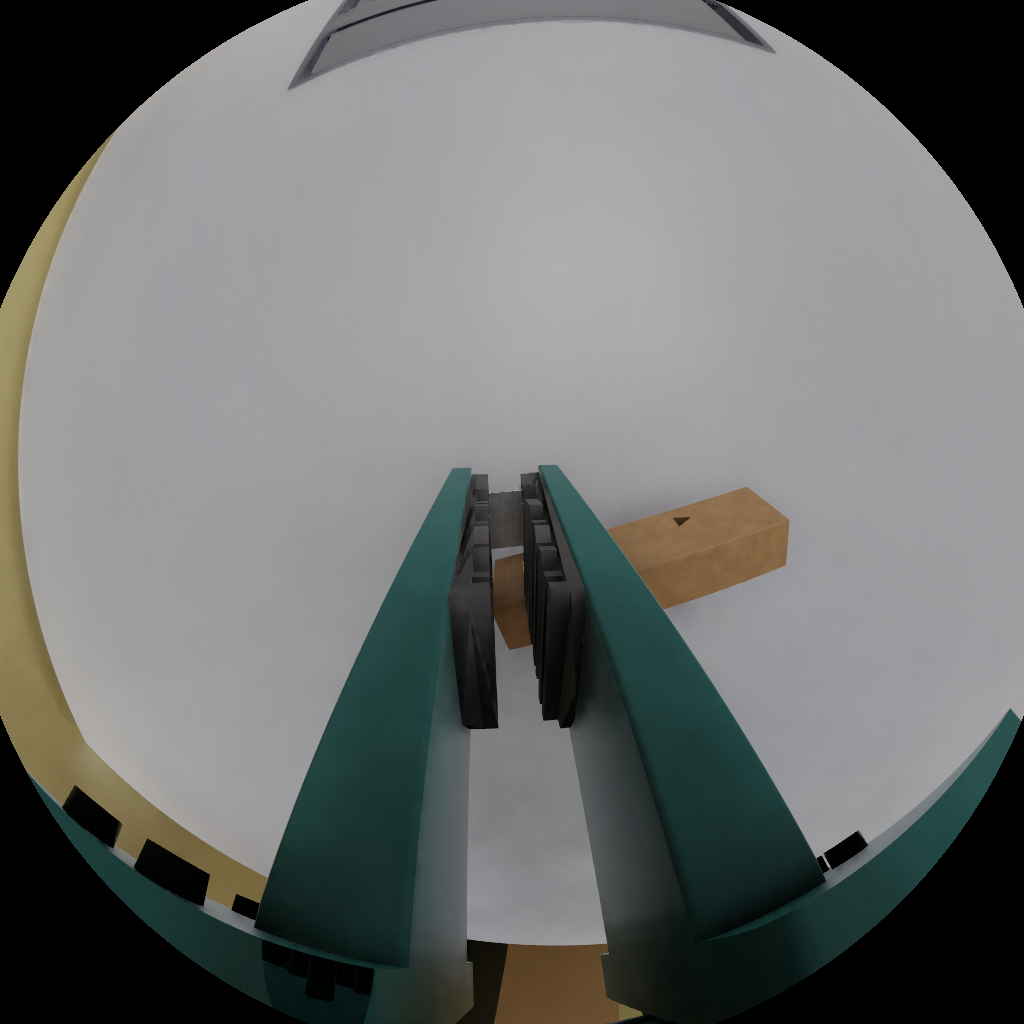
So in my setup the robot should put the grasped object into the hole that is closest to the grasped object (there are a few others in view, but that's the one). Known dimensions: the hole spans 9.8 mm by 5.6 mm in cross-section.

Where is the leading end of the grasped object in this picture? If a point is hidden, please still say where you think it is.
x=504, y=542
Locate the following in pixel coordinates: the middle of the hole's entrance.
x=542, y=560
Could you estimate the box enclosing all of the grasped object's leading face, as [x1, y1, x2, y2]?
[483, 535, 525, 549]
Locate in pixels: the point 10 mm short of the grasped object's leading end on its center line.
x=503, y=502
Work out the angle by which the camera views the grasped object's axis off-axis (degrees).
61
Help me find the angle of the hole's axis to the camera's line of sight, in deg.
58
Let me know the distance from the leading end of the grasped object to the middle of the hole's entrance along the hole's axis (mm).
7.9
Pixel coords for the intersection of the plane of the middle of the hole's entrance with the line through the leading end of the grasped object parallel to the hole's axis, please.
x=514, y=569
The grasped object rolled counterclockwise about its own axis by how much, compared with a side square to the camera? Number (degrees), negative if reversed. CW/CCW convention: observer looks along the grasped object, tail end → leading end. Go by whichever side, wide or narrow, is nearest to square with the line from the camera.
10
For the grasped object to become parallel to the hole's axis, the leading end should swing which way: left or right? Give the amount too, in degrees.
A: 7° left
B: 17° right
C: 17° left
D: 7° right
B
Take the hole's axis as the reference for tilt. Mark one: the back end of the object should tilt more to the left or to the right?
left
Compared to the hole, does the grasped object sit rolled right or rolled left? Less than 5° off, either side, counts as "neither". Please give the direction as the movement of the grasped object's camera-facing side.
right
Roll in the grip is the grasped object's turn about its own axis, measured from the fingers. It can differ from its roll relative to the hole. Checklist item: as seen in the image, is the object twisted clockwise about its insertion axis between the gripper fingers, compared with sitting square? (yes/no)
No
